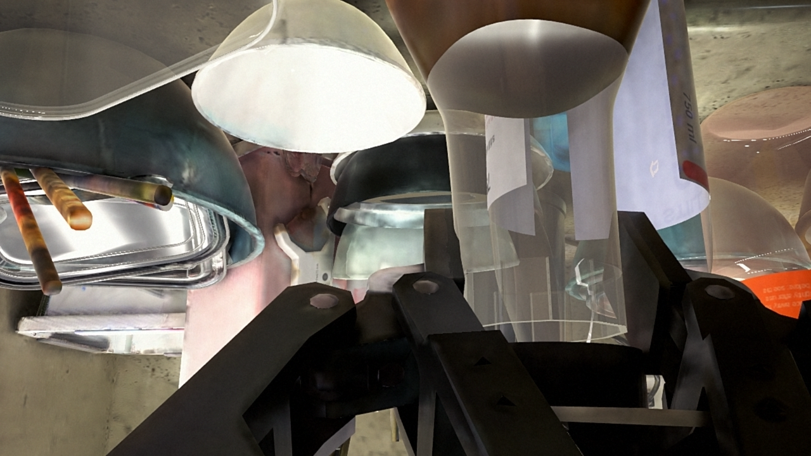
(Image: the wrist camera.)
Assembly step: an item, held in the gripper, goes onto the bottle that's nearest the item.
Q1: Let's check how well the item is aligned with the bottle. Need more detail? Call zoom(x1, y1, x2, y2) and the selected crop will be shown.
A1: zoom(370, 116, 710, 456)
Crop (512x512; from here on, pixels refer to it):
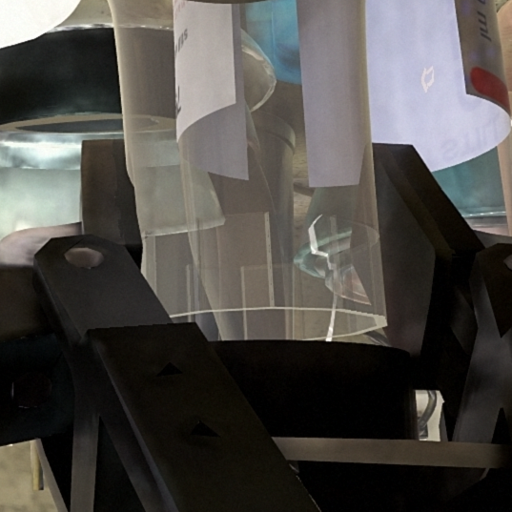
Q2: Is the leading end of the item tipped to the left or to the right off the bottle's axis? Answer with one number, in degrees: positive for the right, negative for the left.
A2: 1
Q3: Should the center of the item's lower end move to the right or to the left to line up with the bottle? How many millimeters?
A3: 0.5 mm left
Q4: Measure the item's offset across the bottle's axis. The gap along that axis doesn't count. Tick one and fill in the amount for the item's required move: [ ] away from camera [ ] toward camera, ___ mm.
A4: Toward camera, 4.5 mm
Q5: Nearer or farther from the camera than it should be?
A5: farther
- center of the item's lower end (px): [262, 356]
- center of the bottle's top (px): [257, 327]
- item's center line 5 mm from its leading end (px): [263, 392]
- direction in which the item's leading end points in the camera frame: [0.02, -0.96, 0.27]
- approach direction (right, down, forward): [0.00, -0.96, 0.29]
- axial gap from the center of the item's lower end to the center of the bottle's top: 3.6 mm
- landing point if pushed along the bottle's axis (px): [260, 331]
